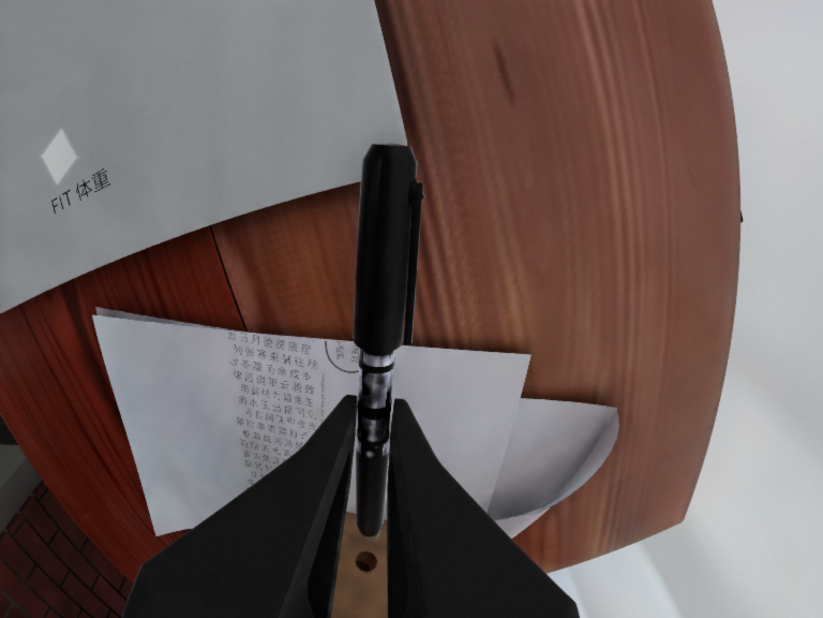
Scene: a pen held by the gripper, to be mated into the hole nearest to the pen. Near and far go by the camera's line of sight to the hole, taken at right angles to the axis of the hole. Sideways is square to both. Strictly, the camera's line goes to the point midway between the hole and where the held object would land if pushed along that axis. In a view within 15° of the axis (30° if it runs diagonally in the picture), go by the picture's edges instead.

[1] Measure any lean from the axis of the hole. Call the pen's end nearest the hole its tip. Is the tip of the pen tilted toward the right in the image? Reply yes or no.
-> yes
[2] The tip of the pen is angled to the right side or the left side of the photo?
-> It is angled to the right side.
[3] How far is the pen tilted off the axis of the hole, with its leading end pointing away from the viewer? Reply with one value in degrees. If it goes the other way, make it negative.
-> -9
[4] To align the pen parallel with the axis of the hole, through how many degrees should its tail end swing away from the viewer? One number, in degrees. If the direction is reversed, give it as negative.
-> -9
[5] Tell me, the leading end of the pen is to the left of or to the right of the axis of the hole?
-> Left
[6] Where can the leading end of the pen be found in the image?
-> [369, 548]
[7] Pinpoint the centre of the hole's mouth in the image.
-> [366, 561]
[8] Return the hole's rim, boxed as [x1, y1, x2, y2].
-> [355, 551, 377, 571]
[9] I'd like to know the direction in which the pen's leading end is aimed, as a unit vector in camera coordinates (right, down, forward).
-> [-0.09, 0.91, 0.41]
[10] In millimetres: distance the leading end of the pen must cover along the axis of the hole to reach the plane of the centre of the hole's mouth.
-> 22 mm
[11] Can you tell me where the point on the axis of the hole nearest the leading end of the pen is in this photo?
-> [375, 548]
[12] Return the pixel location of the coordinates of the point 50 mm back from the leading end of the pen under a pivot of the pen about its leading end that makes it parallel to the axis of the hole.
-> [398, 503]
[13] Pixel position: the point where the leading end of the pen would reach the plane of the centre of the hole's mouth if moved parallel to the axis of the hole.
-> [360, 561]
